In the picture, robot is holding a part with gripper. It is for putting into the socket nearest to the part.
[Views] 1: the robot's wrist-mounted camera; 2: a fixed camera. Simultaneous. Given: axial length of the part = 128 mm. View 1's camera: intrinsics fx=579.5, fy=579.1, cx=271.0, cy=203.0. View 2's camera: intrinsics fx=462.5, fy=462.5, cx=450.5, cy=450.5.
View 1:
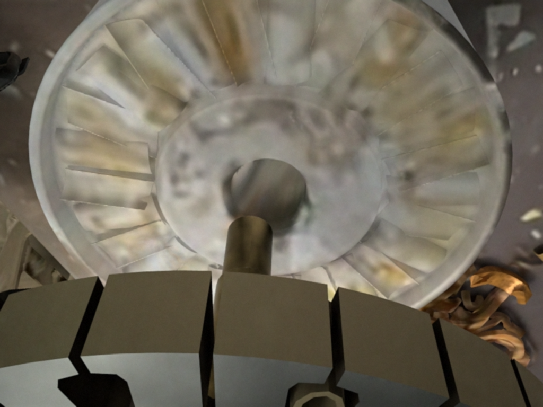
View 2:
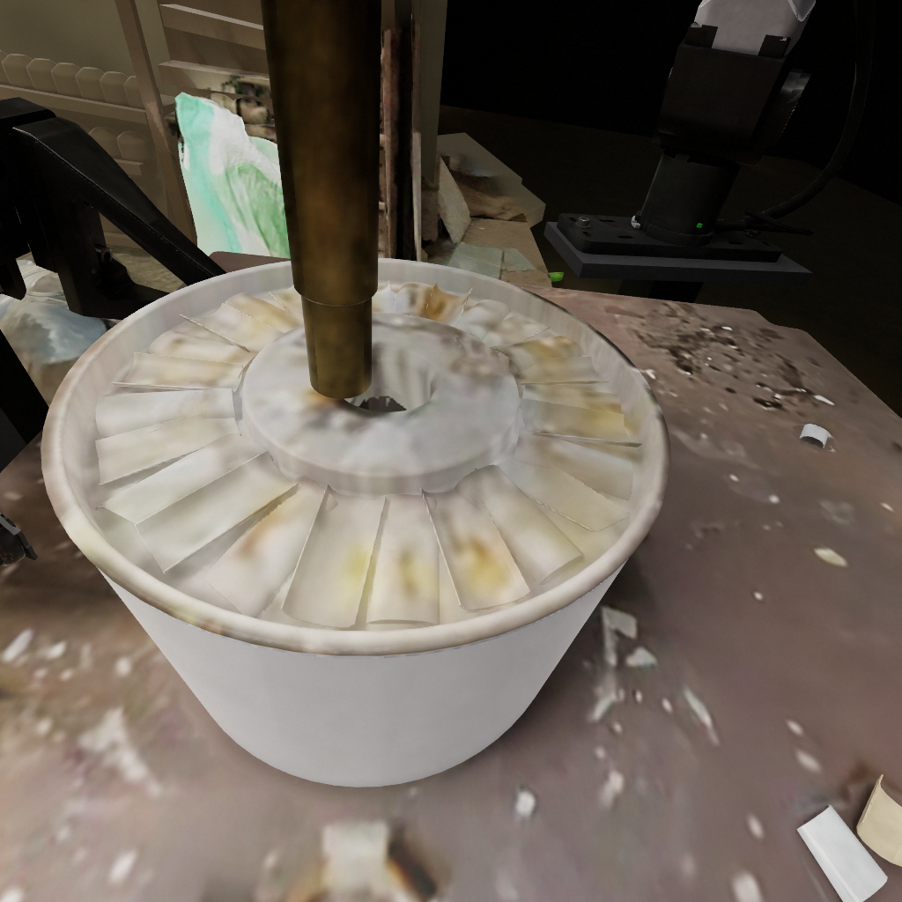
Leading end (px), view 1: (250, 232)
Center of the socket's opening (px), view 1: (267, 196)
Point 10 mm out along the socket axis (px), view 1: (266, 219)
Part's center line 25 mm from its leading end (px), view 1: (244, 296)
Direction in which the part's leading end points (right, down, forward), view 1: [0.03, -0.62, 0.78]
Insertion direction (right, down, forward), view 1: [0.04, -0.62, 0.78]
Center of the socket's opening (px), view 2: (386, 376)
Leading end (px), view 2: (341, 381)
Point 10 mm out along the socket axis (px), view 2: (387, 340)
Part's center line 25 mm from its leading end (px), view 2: (335, 269)
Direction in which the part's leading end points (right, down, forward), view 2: [-0.12, 0.72, 0.69]
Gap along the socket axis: 3.3 mm
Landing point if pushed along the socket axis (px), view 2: (342, 393)
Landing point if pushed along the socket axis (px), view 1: (251, 225)
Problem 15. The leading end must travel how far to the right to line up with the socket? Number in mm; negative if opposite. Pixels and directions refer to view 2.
10.3
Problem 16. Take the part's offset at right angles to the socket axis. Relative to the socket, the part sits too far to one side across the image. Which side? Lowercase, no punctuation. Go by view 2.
left
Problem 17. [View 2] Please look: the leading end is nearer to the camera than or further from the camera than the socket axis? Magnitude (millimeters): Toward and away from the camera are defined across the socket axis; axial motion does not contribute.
6.4 mm nearer
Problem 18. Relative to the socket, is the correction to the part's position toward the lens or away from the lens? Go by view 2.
Away from the lens
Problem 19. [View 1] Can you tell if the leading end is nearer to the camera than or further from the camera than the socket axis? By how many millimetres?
11.4 mm further
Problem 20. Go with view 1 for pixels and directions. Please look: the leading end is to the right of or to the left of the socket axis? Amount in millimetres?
4.1 mm left
